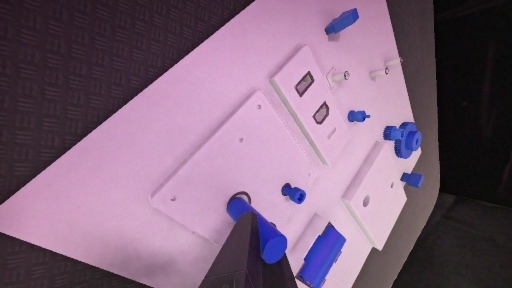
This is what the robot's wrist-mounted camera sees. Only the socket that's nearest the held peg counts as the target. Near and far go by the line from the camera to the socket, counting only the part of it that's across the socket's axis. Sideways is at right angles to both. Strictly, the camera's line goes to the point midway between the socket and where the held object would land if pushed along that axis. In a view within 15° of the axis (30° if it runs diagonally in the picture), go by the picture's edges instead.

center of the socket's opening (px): (239, 204)
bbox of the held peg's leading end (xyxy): [226, 196, 245, 216]
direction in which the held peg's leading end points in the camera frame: [-0.52, -0.16, 0.84]
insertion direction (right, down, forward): [-0.51, -0.13, 0.85]
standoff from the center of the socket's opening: 6.2 mm
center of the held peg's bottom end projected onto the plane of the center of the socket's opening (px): (232, 203)
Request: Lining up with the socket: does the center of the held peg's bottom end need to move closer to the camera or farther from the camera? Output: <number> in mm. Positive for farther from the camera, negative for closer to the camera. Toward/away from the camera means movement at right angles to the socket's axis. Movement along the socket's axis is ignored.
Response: 5.9
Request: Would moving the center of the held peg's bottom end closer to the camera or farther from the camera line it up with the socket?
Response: farther
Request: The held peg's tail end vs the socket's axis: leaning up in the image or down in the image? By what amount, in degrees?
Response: down, 1°
